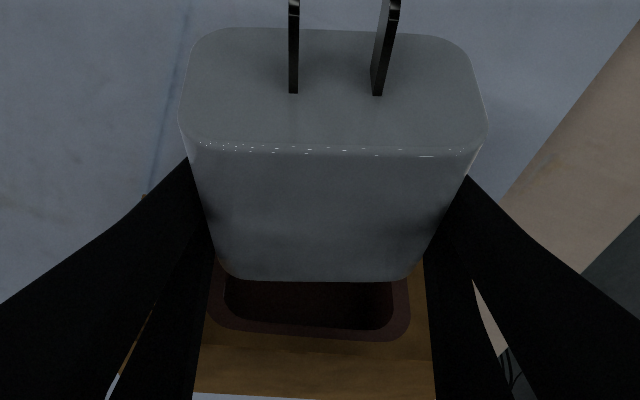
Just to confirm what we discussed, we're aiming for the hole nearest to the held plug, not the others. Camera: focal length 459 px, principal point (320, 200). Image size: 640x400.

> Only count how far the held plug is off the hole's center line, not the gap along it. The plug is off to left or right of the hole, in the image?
Left
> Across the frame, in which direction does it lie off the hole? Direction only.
left
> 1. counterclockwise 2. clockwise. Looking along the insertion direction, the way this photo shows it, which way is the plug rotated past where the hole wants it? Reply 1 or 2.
1
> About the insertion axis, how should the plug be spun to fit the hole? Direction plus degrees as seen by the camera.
CW 2°
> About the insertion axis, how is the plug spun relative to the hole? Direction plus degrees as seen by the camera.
CCW 2°
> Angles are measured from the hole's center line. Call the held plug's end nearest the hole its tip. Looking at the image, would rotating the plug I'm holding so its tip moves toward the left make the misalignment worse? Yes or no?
No
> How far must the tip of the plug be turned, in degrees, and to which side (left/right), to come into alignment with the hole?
7 degrees, left
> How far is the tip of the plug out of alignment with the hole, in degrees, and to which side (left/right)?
7 degrees, right
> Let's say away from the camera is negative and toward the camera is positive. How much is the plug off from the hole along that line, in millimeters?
+2.8 mm
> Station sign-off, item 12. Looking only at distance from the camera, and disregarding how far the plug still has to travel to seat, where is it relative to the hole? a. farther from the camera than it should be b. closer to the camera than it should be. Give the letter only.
b
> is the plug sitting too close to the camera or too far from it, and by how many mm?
too close to the camera, 2.8 mm
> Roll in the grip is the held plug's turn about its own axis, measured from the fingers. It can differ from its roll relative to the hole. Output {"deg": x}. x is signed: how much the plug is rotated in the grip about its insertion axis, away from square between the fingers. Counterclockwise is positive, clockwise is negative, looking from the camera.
{"deg": 2}
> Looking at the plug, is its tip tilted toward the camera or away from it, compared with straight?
away
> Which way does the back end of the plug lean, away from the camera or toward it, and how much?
Toward the camera, 5 degrees.
